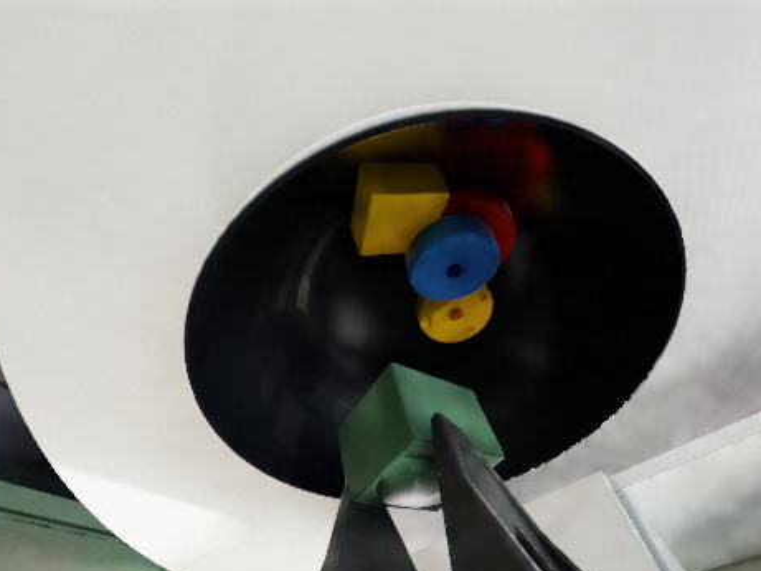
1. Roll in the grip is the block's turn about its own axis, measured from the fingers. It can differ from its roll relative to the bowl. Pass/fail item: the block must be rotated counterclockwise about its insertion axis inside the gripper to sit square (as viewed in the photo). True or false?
False
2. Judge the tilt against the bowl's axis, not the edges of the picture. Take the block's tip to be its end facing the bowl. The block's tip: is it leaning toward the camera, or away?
toward
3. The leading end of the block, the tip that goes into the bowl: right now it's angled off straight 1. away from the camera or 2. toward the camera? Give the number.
2
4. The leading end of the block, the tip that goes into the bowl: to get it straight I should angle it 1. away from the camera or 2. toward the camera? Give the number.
1
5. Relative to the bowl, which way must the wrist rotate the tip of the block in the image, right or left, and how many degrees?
Right, 5 degrees
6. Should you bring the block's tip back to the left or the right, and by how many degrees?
The right, 5°
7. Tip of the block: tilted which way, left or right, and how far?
5° to the left
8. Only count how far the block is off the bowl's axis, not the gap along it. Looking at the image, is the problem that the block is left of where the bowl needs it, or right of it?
It's left of it.
